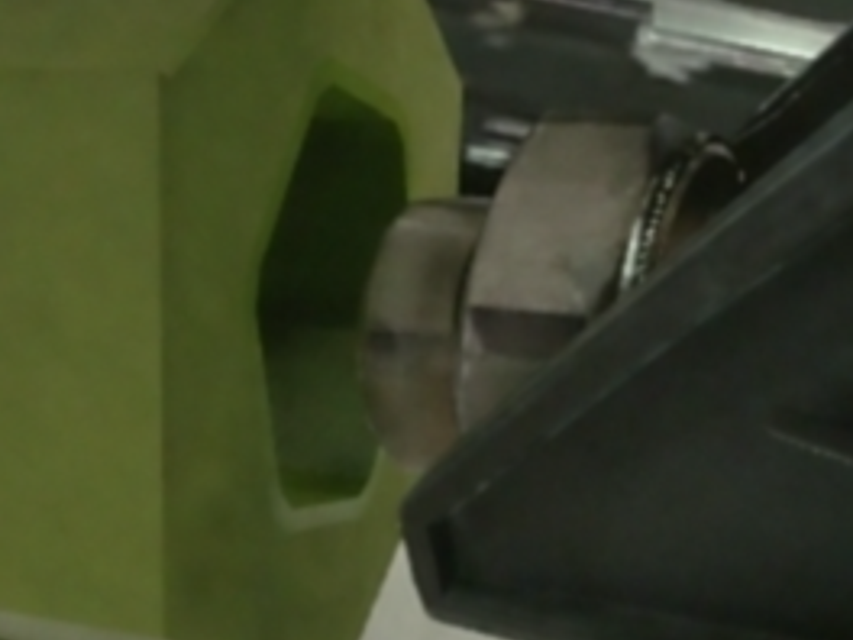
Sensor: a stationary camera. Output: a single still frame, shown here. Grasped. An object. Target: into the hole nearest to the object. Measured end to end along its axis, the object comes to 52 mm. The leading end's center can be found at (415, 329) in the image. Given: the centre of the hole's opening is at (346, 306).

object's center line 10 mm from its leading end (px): (509, 339)
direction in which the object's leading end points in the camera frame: [-0.88, -0.14, 0.46]
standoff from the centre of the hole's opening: 0.89 cm
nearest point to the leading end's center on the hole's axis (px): (429, 313)

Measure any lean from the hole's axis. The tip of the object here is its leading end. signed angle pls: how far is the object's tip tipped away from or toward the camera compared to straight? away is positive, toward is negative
+9°

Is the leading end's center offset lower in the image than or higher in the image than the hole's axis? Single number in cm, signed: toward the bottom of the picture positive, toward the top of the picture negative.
0.17

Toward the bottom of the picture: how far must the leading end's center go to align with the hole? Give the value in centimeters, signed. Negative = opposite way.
-0.17

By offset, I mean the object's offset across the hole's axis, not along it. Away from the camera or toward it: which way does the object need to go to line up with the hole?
away

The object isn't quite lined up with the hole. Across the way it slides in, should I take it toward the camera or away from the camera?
away
